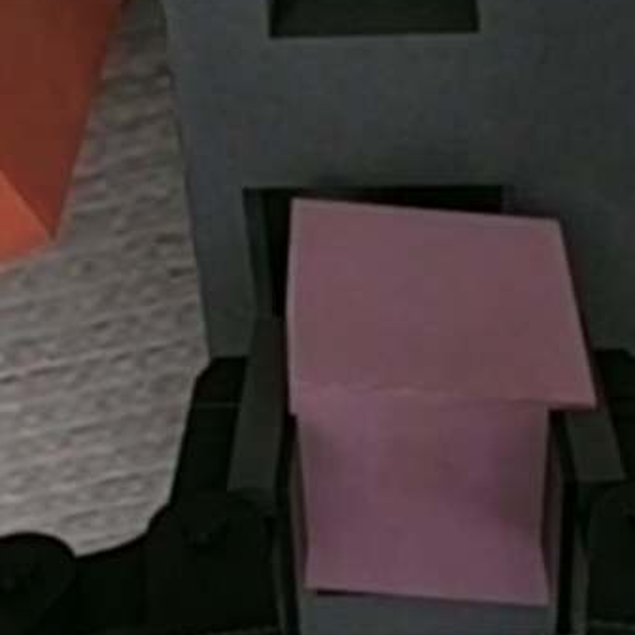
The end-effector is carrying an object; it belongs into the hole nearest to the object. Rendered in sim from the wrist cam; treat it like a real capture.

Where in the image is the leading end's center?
(414, 313)
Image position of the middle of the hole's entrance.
(382, 291)
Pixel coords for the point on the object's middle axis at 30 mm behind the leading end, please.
(420, 471)
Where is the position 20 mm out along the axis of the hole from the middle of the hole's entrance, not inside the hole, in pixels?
(384, 388)
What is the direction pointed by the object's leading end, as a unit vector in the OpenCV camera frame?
[0.00, -0.62, 0.79]
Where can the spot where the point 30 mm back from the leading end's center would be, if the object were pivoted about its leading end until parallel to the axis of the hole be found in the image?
(421, 474)
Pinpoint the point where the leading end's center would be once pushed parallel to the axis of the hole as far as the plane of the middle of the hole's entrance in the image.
(412, 276)
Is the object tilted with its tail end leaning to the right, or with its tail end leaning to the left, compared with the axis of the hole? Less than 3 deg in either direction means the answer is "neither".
neither
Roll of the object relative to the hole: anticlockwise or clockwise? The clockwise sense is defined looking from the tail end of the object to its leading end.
Clockwise
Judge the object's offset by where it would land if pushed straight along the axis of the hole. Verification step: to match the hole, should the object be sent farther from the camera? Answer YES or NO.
YES
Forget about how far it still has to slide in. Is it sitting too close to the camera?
Yes
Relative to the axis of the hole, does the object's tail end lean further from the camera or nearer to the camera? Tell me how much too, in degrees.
Nearer, 1 deg
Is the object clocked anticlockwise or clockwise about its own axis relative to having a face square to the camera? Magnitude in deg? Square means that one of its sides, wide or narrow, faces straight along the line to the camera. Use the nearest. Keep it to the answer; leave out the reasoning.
Clockwise, 7 deg
